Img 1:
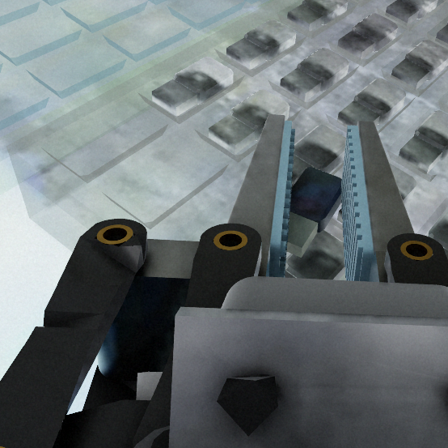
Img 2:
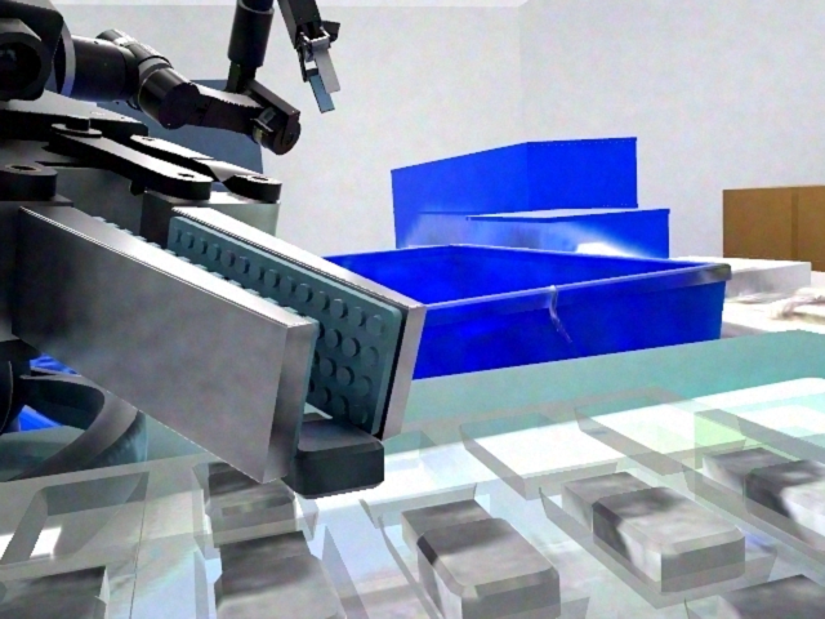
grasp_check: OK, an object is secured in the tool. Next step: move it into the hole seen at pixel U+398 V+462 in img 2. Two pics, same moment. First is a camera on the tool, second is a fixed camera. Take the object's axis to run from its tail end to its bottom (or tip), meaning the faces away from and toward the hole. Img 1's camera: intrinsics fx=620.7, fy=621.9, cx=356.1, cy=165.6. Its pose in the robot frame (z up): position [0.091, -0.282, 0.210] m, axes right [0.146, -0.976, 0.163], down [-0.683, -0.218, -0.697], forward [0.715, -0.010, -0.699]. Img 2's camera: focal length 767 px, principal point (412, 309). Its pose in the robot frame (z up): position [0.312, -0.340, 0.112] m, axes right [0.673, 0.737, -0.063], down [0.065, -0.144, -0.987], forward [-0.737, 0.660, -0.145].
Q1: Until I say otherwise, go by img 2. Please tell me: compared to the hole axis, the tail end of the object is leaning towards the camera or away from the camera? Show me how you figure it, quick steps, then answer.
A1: If it were straight, the object would be seen about 71° from end-on
It's seen about 72° from end-on
Its tail end leans 72 - 71 = 1° away from the camera, so its bottom points towards the camera
=> away
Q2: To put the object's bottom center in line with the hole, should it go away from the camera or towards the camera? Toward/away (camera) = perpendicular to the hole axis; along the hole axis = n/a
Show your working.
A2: Img 2: bottom at (313, 469), hole at (398, 462)
Img 1: bottom at (305, 218), hole at (233, 222)
Let g be the gap along the axis, d the offset away from img 2's camera, and s the offset to the right in img 2
s ≈ -14.8 mm
In img 2 it looks 0.0 mm out along the axis: 0.94 g + 0.33 d + 0.02 s = 0.0
In img 1 it looks 20.7 mm across the axis (right is positive): -0.78 d - 0.62 s = 20.7
Solving: g = 5.5 mm, d = -14.8 mm
=> away
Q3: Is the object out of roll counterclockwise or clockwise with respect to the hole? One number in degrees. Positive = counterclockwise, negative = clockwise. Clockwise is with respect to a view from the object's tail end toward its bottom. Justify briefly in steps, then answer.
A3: Across its bottom, its midline runs from (270, 476) to (353, 462)
Matched to the hole, that would run from (269, 473) to (356, 464)
So it's rolled about 11° counterclockwise
=> 11
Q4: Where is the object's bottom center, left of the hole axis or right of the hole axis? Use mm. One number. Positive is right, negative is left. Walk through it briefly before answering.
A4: Bottom at (313, 469), hole at (398, 462)
Gap along the axis ≈ 5.5 mm
Pushed straight in, it lands at (316, 501)
Its miss has a component of 84.4 px left
Scale that way ≈ 5.71 px/mm
Offset = 84.4 / 5.71 = 14.8 mm
=> -14.8
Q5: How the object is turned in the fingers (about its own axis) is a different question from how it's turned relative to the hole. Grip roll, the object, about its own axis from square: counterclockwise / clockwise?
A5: clockwise
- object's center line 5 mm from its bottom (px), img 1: (305, 206)
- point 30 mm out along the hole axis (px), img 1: (236, 150)
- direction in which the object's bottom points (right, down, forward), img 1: [-0.10, 0.71, 0.69]
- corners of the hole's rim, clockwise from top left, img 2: (329, 444), (420, 430), (481, 485), (368, 505)
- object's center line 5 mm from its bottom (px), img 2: (312, 439)
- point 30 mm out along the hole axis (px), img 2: (387, 303)
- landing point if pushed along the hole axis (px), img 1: (303, 229)
